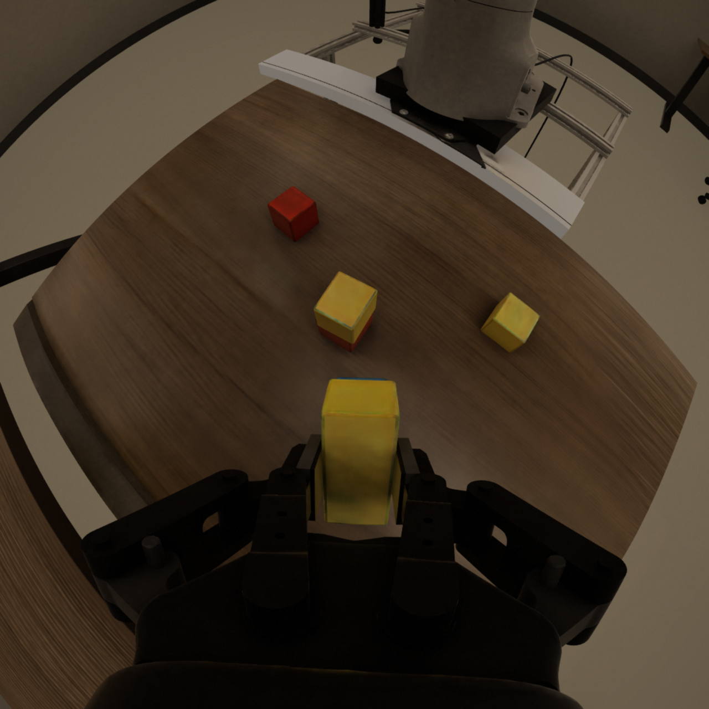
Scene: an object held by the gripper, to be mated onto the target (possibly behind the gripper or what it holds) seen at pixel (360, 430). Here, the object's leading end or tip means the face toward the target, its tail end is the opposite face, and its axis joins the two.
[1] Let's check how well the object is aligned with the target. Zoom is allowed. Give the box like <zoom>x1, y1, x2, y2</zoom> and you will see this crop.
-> <zoom>250, 340, 460, 550</zoom>
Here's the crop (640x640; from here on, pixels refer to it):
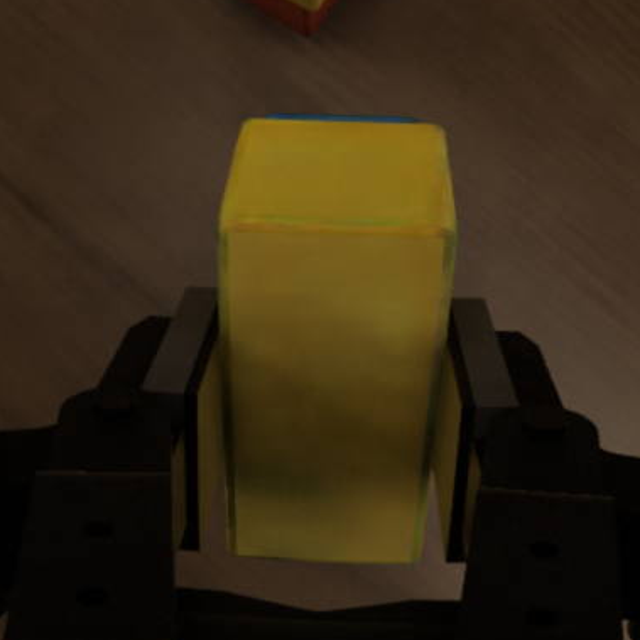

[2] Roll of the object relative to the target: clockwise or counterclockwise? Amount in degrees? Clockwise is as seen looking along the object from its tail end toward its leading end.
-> 0.7° clockwise

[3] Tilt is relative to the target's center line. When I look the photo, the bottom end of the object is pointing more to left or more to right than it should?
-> right

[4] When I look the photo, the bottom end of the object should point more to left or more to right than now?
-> left

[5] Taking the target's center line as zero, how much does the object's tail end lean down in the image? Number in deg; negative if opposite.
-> 36.4

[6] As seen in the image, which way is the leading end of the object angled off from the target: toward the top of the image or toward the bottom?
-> top

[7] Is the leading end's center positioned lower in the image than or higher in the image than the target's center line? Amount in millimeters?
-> 4.5 mm lower

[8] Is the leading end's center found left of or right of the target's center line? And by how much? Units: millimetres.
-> 0.1 mm left
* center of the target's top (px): [335, 276]
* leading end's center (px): [336, 296]
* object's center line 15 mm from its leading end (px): [333, 355]
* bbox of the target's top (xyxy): [247, 111, 420, 442]
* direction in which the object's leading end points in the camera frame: [0.04, -0.36, 0.93]

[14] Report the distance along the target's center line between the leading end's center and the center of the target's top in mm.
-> Hard to tell from nearly end-on: roughly 16 to 36 mm. A side view would settle it.
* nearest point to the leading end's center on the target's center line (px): [336, 268]
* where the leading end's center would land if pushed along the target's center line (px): [335, 300]
